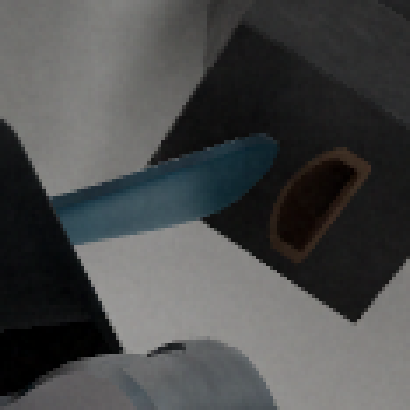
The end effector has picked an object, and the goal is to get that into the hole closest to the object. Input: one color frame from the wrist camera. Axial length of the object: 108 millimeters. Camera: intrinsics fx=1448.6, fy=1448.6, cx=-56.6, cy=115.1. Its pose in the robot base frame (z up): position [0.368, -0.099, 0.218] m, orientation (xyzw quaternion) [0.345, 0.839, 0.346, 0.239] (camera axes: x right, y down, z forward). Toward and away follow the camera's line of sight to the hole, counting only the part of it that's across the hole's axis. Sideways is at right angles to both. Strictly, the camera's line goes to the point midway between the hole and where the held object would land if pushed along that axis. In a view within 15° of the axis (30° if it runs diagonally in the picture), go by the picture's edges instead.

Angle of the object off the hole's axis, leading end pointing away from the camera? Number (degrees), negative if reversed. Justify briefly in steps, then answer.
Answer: Leading end at [262, 162]
30 mm back along its center line: [153, 188]
If it were straight, that would be at [195, 266]
The difference has a component of 37.1 px towards the camera
At about 7.0 px/mm, that's 37.1 / 7.0 = 5.3 mm
Its rear end leans asin(5.3 / 30) = 10° that way, so its leading end points away from the camera
Final answer: 10
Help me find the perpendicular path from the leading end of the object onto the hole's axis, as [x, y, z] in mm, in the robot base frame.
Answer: [-1.3, 7.6, 3.9]
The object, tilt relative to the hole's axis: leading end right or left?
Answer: Right
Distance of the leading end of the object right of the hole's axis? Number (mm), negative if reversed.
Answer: -8.1
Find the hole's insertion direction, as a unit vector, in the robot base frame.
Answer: [0.07, 0.47, -0.88]
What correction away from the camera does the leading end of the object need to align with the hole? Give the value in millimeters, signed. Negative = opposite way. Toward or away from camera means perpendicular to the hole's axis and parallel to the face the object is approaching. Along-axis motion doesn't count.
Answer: 2.9
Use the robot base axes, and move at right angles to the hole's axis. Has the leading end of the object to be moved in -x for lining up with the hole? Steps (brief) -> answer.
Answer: Move right ≈ 8.1 mm, along [-0.47, 0.79, 0.38]
Move away from the camera ≈ 2.9 mm, along [0.88, 0.39, 0.28]
x: 8.1 × -0.47 + 2.9 × 0.88 = -1.3 mm
Final answer: Yes
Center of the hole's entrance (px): [310, 201]
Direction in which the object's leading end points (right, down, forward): [0.61, -0.08, 0.79]
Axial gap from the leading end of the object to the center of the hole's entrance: 2.6 mm
